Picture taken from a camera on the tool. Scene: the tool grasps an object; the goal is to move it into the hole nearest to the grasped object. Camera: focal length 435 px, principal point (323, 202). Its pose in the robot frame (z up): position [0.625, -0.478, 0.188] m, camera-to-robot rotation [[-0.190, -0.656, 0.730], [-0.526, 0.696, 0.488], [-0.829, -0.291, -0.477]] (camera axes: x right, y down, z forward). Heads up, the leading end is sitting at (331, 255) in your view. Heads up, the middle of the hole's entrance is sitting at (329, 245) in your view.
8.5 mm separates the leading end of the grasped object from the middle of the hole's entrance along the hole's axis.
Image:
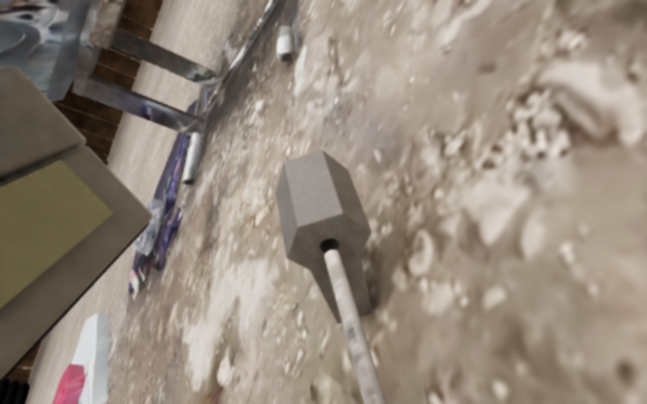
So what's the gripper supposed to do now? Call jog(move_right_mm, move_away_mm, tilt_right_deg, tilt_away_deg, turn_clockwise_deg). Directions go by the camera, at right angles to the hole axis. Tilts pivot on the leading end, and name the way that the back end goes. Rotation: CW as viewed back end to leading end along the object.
jog(0.1, 1.7, -1, 6, 0)
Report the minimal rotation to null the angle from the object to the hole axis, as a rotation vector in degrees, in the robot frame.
[0, -4, -5]
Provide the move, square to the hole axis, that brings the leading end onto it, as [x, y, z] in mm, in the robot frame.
[0.0, 1.2, -1.2]
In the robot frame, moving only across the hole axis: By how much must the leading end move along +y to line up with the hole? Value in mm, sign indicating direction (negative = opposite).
1.2
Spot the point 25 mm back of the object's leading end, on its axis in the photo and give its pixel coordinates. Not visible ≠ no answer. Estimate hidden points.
(342, 289)
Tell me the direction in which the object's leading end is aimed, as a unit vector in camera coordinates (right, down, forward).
[-0.18, -0.57, 0.80]
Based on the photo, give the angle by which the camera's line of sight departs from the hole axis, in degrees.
49
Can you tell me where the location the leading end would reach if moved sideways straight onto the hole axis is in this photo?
(332, 257)
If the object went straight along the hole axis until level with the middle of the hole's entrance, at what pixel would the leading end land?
(328, 243)
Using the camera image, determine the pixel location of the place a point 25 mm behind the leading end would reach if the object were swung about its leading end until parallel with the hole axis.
(342, 293)
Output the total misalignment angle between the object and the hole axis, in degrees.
7
